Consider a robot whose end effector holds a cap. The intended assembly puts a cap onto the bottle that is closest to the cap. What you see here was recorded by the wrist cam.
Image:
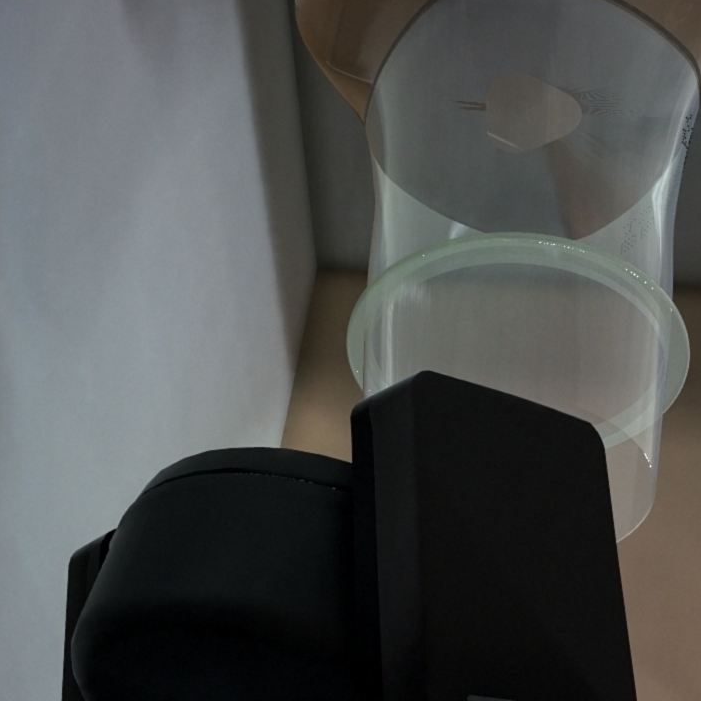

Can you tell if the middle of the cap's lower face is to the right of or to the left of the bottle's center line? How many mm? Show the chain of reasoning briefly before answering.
Leading end at (337, 588), bottle at (505, 491)
Gap along the axis ≈ 18.8 mm
Pushed straight on, it lands at (362, 423)
Its miss has a component of 149.5 px left
Scale that way ≈ 9.79 px/mm
Offset = 149.5 / 9.79 = 15.3 mm
Answer: left, 15.3 mm

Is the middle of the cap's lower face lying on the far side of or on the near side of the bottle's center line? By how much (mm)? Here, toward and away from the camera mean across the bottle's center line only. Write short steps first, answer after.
Leading end at (337, 588), bottle at (505, 491)
Gap along the axis ≈ 18.8 mm
Pushed straight on, it lands at (362, 423)
Its miss has a component of 52.0 px to the near side
Scale that way ≈ 5.74 px/mm
Offset = 52.0 / 5.74 = 9.1 mm
Answer: near side, 9.1 mm

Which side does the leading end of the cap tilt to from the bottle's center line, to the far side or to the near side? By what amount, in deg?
far side, 2°

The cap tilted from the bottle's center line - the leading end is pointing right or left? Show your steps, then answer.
Leading end at (337, 588)
10 mm back along its center line: (300, 684)
If it were straight, that would be at (322, 691)
The difference has a component of 21.9 px left
At about 11.69 px/mm, that's 21.9 / 11.69 = 1.9 mm
Its rear end leans asin(1.9 / 10) = 11° that way, so its leading end points right
Answer: right

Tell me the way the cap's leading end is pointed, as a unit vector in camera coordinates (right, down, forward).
[0.30, -0.70, 0.65]

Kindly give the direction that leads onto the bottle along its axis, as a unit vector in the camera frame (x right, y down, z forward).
[0.12, -0.75, 0.65]

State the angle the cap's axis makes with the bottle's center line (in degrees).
11°
